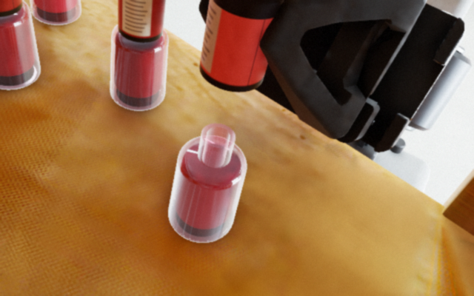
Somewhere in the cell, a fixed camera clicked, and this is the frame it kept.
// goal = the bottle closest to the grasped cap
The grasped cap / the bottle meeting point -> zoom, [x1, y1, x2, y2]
[80, 0, 330, 250]
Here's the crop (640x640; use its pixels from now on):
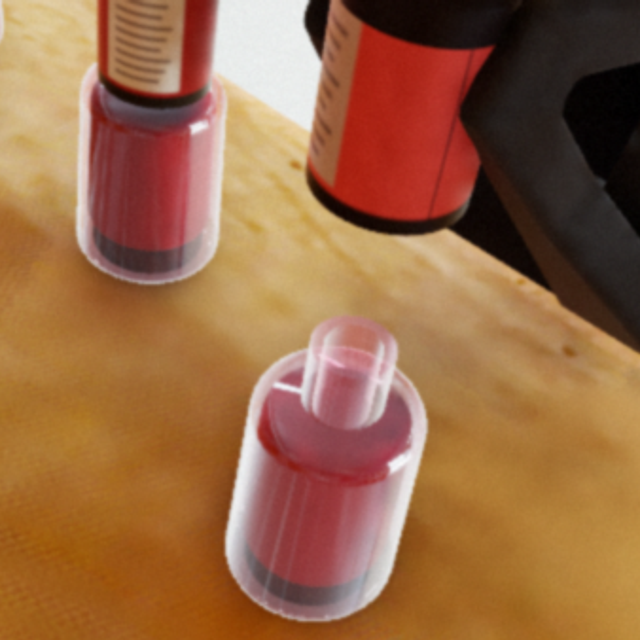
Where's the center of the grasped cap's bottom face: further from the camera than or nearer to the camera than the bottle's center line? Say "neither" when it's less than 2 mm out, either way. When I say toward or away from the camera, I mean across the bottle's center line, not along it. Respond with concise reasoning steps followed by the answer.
Leading end at (387, 182), bottle at (354, 346)
Gap along the axis ≈ 30.1 mm
Pushed straight on, it lands at (352, 343)
Its miss has a component of 2.2 px further from the camera
Scale that way ≈ 4.8 px/mm
Offset = 2.2 / 4.8 = 0.5 mm
Final answer: neither
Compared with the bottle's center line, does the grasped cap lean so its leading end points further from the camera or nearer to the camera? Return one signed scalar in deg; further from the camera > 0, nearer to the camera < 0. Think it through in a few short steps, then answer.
If it were straight, the grasped cap would be seen about 53° from end-on
It's seen about 55° from end-on
Its upper end leans 55 - 53 = 2° further from the camera, so its leading end points nearer to the camera
Final answer: -2
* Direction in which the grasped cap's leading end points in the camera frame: [-0.19, 0.70, 0.69]
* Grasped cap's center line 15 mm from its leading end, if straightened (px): (409, 85)
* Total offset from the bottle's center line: 0.6 mm
